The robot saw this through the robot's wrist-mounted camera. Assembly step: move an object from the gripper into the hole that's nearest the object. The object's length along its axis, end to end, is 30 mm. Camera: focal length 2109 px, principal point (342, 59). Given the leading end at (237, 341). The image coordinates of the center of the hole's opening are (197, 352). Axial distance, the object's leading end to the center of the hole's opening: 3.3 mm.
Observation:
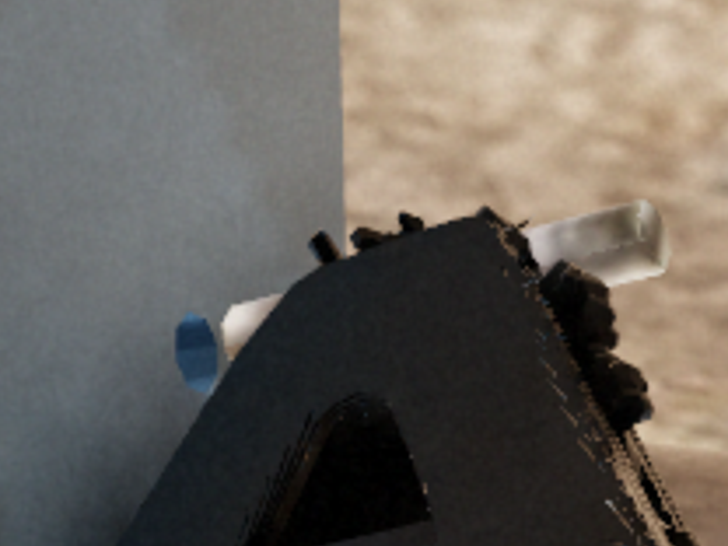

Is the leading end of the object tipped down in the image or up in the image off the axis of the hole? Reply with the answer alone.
Down

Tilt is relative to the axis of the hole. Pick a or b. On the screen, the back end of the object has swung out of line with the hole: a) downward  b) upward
b

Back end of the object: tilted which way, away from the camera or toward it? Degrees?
Away from the camera, 2°

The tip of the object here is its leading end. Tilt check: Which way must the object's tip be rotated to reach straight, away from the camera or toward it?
The tip must be rotated 2° away from the camera.
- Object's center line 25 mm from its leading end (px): (585, 253)
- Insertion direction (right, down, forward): [-0.87, 0.21, 0.45]
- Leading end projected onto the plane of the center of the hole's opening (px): (195, 348)
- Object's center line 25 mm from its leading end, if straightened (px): (586, 281)
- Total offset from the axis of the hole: 0.3 mm
